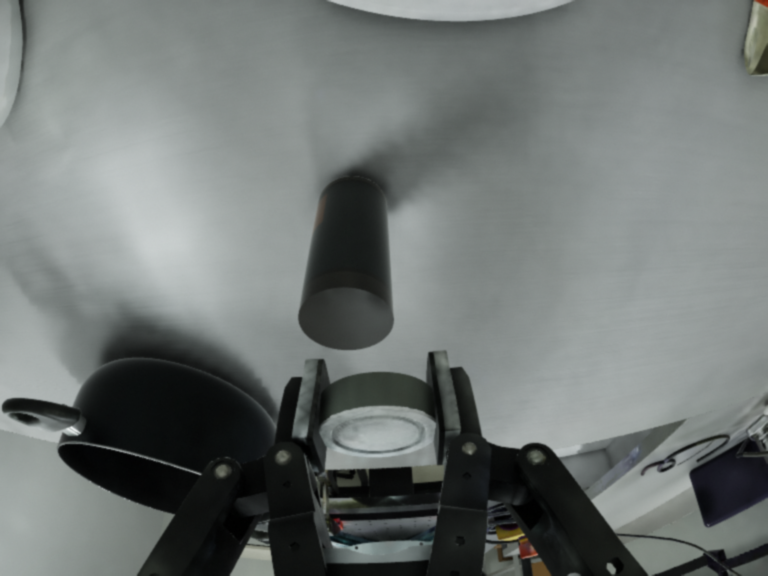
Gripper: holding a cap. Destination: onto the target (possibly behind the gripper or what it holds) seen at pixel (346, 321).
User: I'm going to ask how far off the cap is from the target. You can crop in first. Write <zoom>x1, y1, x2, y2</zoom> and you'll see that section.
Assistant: <zoom>250, 200, 530, 480</zoom>
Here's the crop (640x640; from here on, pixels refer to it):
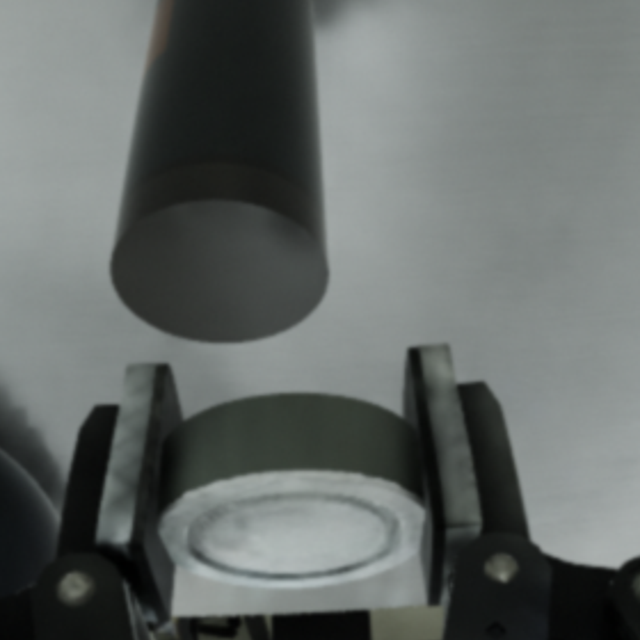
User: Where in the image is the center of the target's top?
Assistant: (219, 278)
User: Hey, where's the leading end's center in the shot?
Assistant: (290, 463)
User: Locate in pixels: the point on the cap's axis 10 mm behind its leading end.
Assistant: (293, 522)
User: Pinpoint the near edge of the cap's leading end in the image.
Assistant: (296, 392)
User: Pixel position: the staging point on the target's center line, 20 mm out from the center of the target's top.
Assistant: (215, 368)
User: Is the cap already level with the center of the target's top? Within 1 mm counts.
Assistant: no
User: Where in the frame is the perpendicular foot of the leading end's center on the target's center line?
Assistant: (211, 474)
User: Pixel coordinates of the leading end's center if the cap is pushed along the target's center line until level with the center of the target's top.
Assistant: (286, 265)
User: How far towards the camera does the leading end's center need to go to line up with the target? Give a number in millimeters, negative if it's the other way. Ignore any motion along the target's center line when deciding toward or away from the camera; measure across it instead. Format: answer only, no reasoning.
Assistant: -4
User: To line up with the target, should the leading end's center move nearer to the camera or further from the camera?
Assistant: further
